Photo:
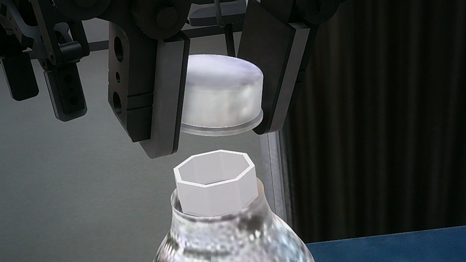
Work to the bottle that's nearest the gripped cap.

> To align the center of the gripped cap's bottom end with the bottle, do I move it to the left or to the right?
left
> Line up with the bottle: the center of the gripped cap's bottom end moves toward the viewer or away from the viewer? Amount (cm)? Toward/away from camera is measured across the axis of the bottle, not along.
toward, 0.08 cm
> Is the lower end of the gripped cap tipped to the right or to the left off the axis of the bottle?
left
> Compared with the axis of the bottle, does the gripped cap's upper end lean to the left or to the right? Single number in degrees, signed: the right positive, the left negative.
10
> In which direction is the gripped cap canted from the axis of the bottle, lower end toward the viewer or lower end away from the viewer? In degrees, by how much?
away, 5°
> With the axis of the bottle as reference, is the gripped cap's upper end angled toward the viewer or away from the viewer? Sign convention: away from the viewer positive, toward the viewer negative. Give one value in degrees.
-5
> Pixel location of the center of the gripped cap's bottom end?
(210, 113)
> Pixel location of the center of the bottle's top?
(213, 167)
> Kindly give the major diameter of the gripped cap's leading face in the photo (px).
105 px
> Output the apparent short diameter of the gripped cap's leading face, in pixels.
42 px
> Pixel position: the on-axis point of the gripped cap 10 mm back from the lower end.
(211, 81)
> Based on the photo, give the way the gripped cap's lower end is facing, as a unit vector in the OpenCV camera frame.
[-0.06, 0.90, 0.43]
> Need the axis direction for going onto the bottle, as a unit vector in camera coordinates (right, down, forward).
[0.13, 0.92, 0.37]
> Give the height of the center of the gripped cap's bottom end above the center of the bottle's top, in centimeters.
1.74 cm
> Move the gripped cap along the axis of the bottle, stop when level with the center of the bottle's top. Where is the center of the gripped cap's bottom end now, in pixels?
(218, 165)
